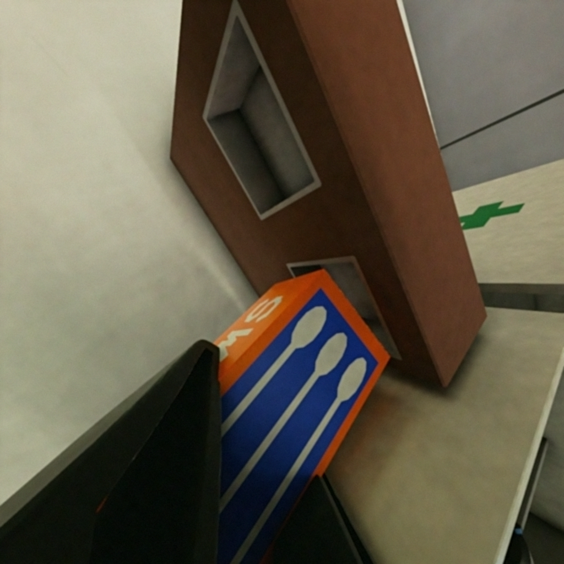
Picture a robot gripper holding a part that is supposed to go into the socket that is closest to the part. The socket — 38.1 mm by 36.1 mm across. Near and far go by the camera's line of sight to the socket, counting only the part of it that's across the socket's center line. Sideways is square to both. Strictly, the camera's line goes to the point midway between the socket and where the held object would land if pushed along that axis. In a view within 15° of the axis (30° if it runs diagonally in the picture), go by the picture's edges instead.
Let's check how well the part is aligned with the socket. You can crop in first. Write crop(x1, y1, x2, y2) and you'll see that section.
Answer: crop(130, 180, 470, 520)
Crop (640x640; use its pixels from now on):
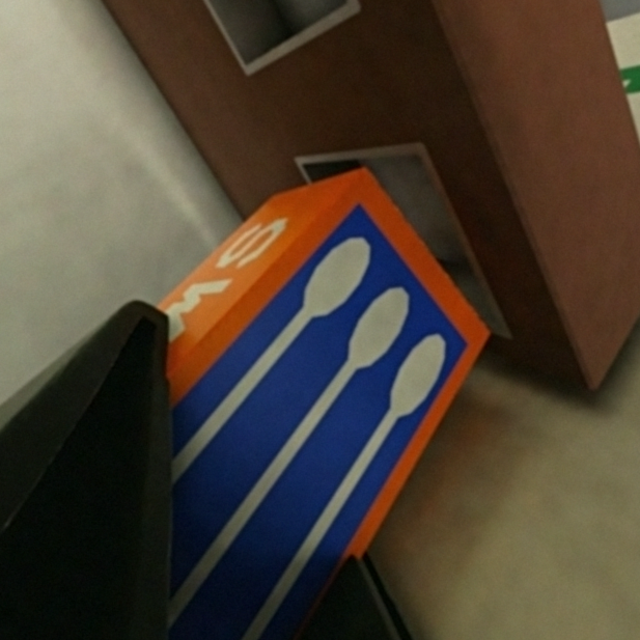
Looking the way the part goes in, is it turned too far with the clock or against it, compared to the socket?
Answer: Against it
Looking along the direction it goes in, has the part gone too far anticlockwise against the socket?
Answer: Yes
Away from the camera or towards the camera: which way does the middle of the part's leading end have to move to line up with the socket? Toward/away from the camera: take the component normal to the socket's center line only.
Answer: away
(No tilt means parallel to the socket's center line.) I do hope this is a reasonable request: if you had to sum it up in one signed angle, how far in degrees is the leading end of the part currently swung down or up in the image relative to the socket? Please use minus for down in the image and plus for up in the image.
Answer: +6°
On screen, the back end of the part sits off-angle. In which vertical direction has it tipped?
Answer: Down
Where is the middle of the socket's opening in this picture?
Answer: (389, 236)
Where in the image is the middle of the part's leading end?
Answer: (367, 254)
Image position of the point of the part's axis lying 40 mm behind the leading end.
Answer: (219, 433)
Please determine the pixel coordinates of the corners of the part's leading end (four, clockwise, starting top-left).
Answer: (273, 195), (366, 165), (492, 333), (367, 309)
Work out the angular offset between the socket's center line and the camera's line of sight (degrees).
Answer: 60 degrees
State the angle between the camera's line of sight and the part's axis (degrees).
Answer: 64 degrees
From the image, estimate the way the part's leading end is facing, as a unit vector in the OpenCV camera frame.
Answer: [0.65, -0.63, 0.42]
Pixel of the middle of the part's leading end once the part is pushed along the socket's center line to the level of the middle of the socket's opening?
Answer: (392, 229)
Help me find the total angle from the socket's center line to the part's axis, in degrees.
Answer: 6 degrees
